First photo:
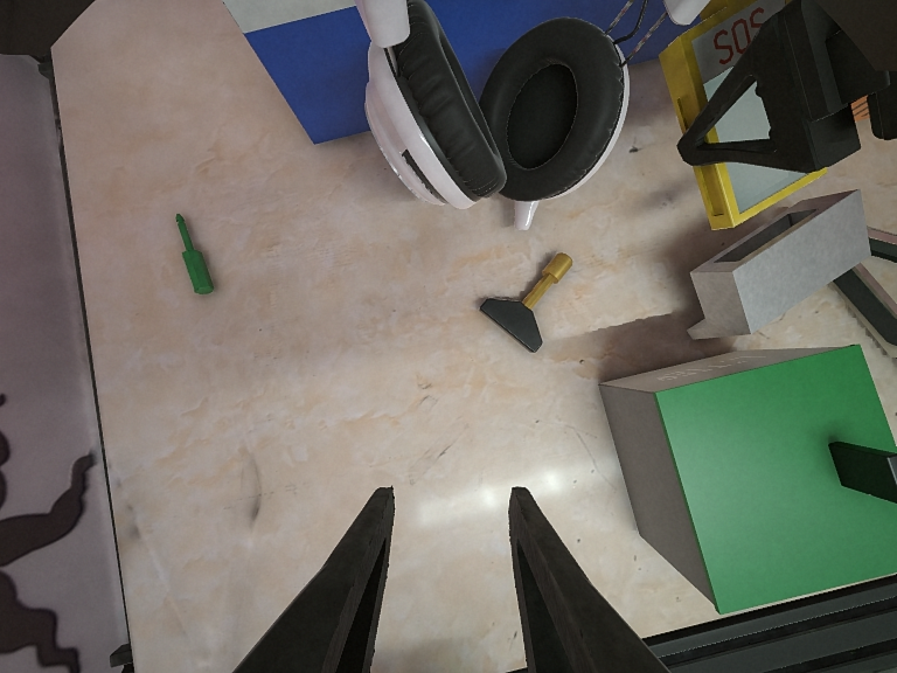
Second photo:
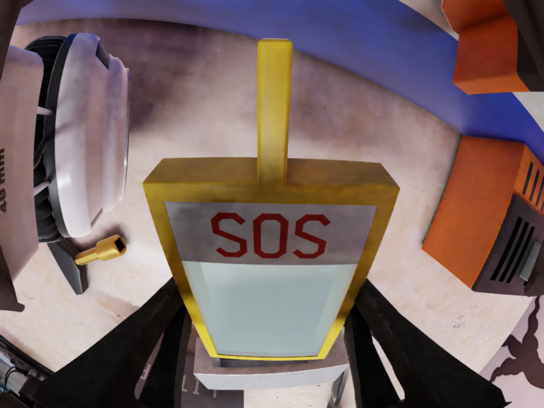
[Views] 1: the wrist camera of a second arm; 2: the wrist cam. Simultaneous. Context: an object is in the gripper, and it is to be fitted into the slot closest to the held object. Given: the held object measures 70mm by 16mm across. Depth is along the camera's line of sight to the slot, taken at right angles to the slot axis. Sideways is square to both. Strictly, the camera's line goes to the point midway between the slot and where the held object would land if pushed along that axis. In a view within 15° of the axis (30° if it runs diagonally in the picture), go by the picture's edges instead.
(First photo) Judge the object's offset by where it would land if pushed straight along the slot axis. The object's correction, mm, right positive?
-5 mm
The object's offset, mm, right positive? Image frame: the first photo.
5 mm
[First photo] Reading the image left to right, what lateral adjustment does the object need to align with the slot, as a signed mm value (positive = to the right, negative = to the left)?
-5 mm
